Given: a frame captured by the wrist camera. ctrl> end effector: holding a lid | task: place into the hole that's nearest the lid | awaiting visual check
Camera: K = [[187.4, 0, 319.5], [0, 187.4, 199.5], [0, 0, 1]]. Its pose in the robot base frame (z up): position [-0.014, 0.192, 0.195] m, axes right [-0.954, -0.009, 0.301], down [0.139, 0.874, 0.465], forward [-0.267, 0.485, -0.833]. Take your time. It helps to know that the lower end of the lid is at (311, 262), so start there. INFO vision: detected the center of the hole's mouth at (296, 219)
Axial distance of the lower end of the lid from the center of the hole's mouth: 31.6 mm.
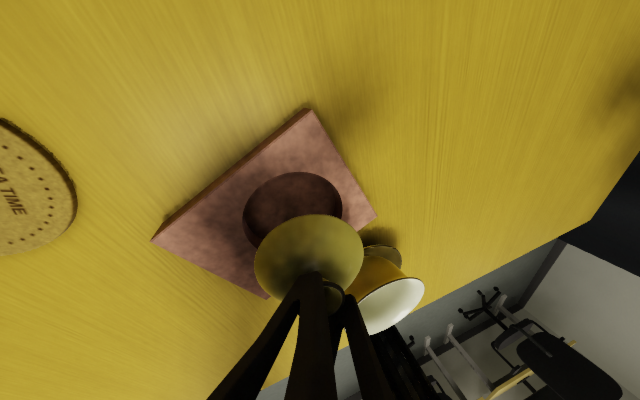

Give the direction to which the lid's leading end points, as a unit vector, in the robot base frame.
[-0.11, 0.11, -0.99]

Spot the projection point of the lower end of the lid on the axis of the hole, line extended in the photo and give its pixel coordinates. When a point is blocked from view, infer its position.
(305, 246)

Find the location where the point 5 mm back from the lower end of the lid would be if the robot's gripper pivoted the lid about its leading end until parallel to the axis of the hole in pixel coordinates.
(313, 267)

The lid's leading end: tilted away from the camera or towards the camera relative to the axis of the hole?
away

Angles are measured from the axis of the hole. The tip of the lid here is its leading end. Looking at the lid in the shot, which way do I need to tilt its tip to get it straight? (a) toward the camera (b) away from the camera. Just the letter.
a

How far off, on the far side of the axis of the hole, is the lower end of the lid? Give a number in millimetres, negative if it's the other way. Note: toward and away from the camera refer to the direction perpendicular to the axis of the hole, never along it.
16.5

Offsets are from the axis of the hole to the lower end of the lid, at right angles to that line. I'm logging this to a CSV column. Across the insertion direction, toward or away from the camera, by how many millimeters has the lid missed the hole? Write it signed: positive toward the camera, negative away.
-16.5

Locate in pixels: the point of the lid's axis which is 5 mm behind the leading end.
(312, 267)

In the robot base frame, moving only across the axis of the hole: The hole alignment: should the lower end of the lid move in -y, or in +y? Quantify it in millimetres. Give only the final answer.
-y, 16.1 mm

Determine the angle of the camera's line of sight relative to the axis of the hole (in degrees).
36°

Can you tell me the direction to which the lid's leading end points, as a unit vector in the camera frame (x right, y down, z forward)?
[-0.19, -0.37, 0.91]

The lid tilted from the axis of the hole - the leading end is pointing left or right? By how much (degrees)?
right, 5°

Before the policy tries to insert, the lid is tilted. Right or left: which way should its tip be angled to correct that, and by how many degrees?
Left, 5 degrees
